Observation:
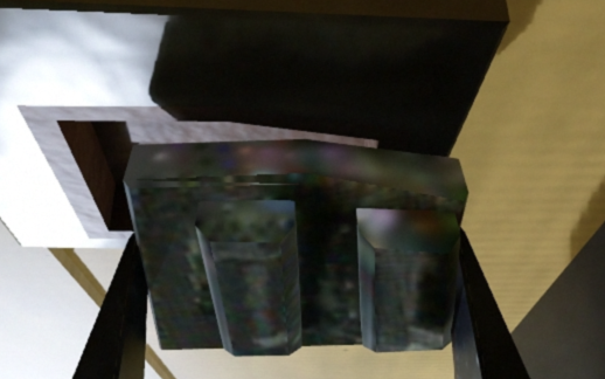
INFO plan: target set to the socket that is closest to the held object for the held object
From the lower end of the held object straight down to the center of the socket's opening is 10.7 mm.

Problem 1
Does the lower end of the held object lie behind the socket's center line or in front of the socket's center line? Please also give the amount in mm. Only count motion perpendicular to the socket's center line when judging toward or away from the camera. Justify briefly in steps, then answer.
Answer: Leading end at (298, 230), socket at (226, 185)
Gap along the axis ≈ 10.7 mm
Pushed straight in, it lands at (298, 179)
Its miss has a component of 8.4 px toward the viewer
Scale that way ≈ 2.54 px/mm
Offset = 8.4 / 2.54 = 3.3 mm
Final answer: 3.3 mm in front
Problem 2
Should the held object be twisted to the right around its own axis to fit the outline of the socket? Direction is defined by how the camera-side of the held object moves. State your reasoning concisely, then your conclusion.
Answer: Across its leading end, its midline runs from (151, 231) to (442, 229)
Matched to the socket, that would run from (151, 227) to (441, 233)
So it's rolled about 2° to the left
Final answer: yes
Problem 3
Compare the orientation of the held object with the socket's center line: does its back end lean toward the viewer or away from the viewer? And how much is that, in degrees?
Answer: 21° toward
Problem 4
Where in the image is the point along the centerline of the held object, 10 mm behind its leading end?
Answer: (298, 270)
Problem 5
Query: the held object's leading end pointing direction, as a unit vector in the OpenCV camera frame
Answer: [-0.03, -0.66, 0.75]
